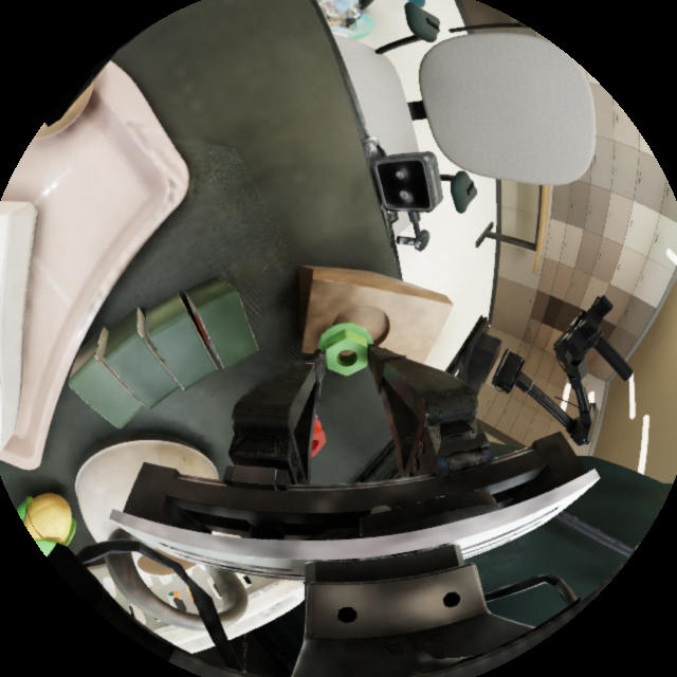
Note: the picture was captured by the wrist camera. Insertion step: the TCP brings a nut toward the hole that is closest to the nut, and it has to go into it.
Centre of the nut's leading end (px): (345, 346)
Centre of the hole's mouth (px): (361, 329)
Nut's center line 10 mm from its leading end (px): (346, 355)
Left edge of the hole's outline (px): (332, 333)
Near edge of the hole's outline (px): (358, 304)
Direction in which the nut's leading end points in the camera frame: [-0.04, -0.52, 0.85]
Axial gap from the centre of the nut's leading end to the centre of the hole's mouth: 16 mm
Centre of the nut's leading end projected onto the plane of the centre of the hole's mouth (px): (344, 331)

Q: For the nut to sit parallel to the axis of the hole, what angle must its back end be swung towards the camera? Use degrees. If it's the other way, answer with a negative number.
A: -6

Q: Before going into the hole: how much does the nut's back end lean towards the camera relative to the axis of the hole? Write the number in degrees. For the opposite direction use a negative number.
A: 6

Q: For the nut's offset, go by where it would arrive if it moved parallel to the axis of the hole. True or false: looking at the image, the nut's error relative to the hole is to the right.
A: False

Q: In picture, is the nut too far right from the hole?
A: No
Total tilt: 7 deg
